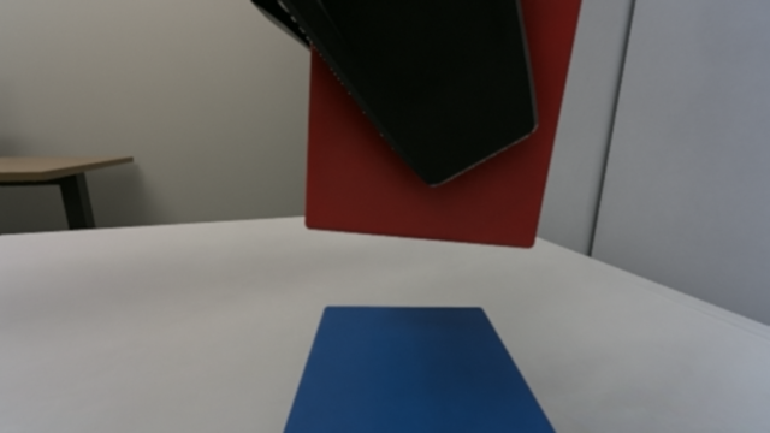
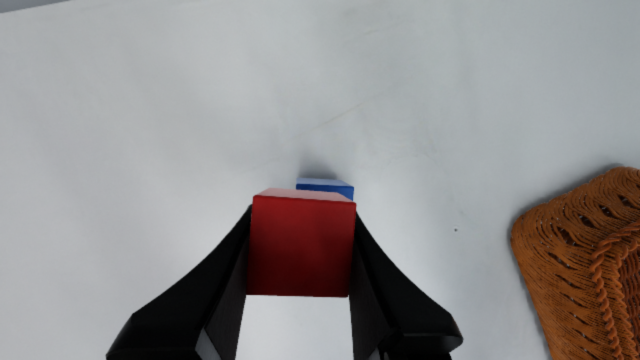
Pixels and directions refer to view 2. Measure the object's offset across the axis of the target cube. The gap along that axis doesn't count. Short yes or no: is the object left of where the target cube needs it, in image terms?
Yes
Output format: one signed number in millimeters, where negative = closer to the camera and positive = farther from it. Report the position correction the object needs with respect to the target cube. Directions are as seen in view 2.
6.8
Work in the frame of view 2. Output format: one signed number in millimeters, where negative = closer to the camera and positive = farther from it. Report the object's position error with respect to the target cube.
-6.8
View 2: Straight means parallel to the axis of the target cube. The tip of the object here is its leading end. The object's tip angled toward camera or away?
away
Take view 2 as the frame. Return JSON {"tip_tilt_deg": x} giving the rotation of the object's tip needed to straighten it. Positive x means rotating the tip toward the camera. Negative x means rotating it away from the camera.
{"tip_tilt_deg": 4}
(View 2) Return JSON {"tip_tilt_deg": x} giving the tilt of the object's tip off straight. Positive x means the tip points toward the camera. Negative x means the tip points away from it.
{"tip_tilt_deg": -4}
